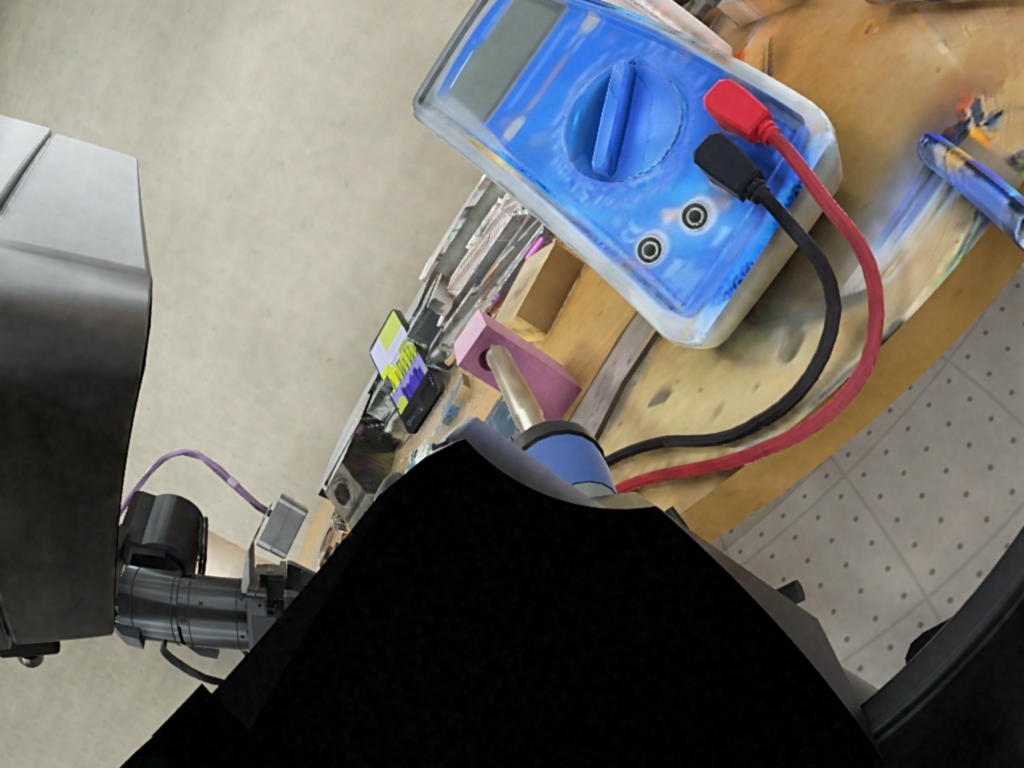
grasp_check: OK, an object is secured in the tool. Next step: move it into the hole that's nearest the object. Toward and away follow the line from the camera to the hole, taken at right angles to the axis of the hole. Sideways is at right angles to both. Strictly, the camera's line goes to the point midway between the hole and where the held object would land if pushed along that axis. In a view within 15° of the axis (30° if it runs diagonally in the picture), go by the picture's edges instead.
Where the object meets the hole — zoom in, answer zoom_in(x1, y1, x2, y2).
zoom_in(440, 290, 550, 400)
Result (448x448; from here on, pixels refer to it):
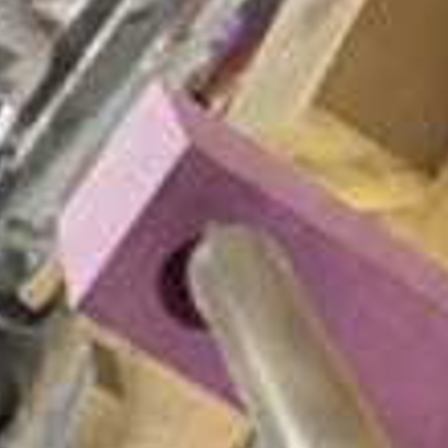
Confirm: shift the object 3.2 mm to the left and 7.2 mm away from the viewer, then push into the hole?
Not yet. Tilt the object's rear end 4° toward the viewer, pivoting on its leading end. Then make that move, and slide it straight in.
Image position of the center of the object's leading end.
(211, 221)
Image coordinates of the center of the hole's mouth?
(205, 283)
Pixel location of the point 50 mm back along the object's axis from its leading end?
(300, 398)
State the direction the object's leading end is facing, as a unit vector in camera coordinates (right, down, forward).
[-0.19, -0.38, 0.90]
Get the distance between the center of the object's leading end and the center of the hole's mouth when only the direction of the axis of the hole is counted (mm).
2.5 mm
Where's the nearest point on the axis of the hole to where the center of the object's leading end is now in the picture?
(208, 289)
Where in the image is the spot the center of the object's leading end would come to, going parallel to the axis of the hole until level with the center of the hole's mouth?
(208, 216)
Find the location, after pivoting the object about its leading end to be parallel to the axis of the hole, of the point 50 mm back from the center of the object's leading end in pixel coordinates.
(278, 370)
